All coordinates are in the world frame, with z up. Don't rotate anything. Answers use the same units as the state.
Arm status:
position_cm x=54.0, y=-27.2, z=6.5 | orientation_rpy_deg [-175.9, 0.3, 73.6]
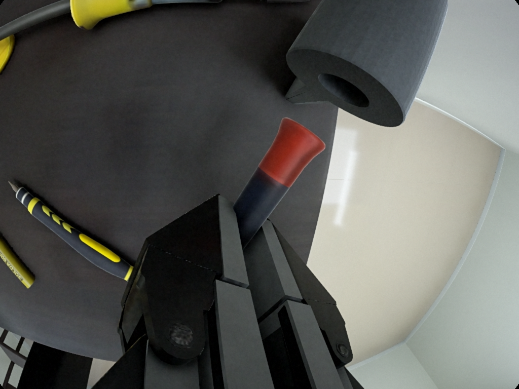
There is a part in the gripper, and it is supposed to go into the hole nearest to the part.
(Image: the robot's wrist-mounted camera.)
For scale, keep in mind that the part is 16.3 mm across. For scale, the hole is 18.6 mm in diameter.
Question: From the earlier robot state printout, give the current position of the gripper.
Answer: x=54.0, y=-27.2, z=6.5
